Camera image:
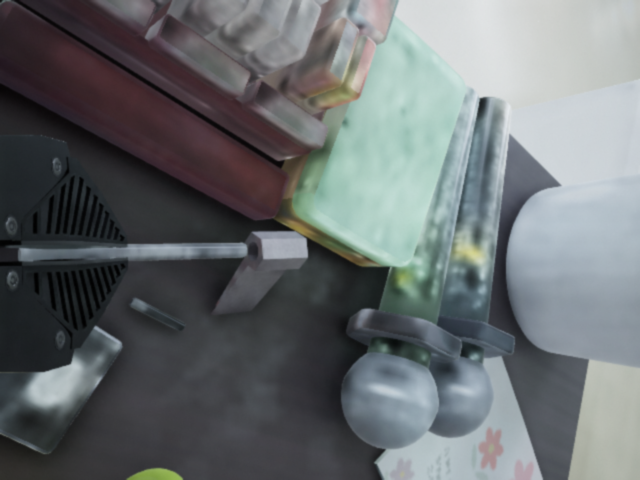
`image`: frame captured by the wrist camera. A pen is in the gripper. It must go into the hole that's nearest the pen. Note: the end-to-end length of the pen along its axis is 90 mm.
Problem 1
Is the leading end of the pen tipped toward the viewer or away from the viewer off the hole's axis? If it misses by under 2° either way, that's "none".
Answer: none

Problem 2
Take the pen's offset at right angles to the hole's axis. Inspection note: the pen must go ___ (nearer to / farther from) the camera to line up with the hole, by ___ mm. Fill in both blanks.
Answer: Farther from, 3.1 mm

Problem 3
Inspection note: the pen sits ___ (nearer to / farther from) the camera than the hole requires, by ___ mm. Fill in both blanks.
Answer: Nearer to, 3.1 mm

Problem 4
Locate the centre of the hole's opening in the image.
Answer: (253, 251)

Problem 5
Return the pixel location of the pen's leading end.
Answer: (244, 250)

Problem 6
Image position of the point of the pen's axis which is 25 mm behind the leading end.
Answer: (192, 251)

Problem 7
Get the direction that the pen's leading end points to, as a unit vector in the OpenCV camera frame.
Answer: [0.77, -0.01, 0.64]

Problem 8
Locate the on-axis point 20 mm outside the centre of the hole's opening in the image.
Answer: (213, 252)

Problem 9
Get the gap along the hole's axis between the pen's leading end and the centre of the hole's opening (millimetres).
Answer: 6.5

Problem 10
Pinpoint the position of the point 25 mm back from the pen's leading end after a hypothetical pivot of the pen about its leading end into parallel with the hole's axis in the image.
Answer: (192, 251)

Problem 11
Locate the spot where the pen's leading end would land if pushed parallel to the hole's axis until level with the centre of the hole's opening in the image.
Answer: (256, 249)

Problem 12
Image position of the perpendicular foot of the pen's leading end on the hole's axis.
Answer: (240, 251)
